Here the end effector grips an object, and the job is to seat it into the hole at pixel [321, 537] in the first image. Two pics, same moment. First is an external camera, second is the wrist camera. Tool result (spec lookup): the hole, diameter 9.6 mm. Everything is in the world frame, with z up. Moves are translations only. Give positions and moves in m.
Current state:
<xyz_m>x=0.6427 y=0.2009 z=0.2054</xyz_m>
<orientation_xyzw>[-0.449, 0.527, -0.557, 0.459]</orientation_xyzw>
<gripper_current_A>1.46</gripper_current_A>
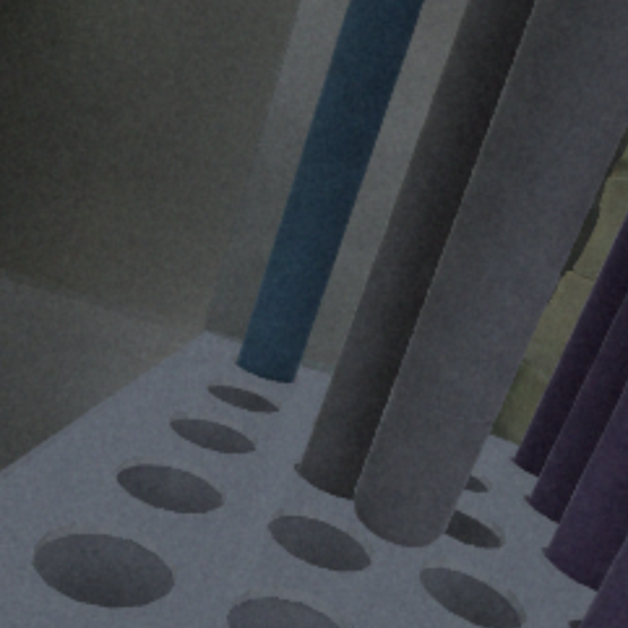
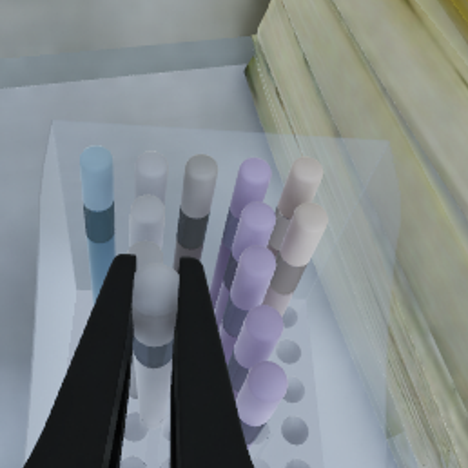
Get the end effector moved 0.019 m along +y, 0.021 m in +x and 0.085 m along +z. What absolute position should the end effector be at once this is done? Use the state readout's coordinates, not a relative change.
x=0.6637 y=0.2199 z=0.2904
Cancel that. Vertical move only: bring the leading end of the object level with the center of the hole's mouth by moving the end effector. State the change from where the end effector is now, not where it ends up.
x=0.0000 y=0.0000 z=-0.0024
